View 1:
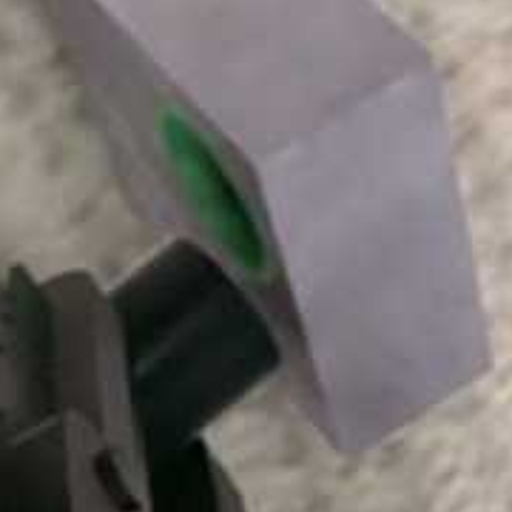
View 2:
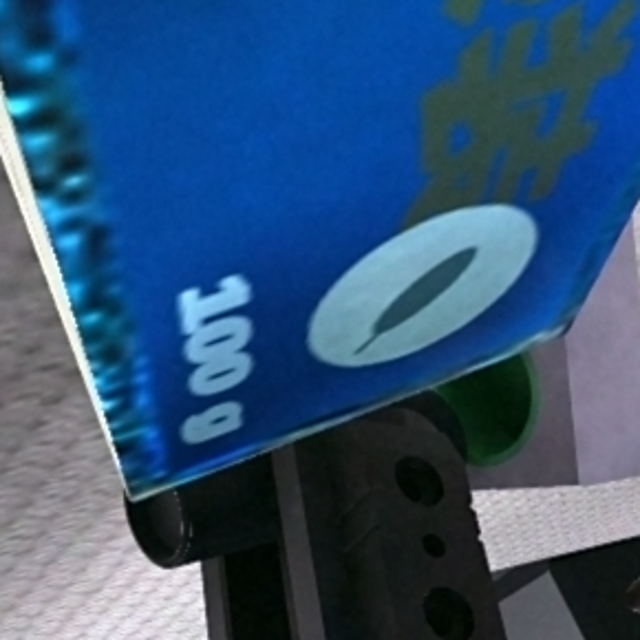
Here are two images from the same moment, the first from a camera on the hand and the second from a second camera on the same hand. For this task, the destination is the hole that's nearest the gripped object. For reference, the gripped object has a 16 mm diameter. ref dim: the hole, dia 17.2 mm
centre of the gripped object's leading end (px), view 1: (229, 300)
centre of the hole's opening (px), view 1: (213, 193)
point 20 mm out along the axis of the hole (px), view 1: (29, 305)
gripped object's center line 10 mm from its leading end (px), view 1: (145, 367)
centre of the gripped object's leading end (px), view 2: (426, 443)
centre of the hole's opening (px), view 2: (479, 394)
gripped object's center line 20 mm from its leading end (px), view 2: (315, 471)
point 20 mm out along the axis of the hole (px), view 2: (378, 403)
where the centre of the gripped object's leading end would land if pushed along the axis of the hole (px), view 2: (444, 441)
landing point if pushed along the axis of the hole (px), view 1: (262, 280)

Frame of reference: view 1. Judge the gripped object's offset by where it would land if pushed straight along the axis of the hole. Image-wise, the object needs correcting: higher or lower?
Higher

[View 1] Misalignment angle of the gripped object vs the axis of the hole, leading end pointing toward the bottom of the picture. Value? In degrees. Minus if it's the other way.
-7

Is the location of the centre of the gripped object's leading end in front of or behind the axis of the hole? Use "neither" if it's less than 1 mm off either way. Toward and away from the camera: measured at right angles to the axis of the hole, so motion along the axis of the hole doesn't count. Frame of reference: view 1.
behind

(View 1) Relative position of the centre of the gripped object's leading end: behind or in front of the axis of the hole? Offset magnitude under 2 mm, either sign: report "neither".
neither

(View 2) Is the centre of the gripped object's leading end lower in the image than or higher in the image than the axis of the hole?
lower

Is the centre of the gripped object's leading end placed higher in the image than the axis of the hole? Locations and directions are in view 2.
no

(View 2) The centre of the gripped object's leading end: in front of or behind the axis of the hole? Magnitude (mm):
7.2 mm behind
